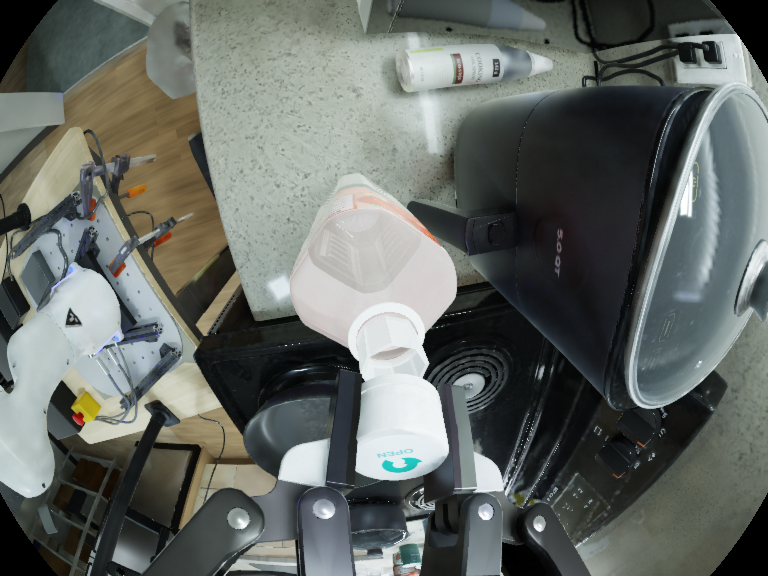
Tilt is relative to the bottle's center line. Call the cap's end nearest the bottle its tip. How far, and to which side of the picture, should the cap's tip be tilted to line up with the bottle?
4° to the left
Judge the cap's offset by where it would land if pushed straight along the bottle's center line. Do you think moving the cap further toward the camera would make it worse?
No
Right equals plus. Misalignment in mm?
-3.0 mm
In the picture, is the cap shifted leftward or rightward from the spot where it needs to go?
It's shifted leftward.
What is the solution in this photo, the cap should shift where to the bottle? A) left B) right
B
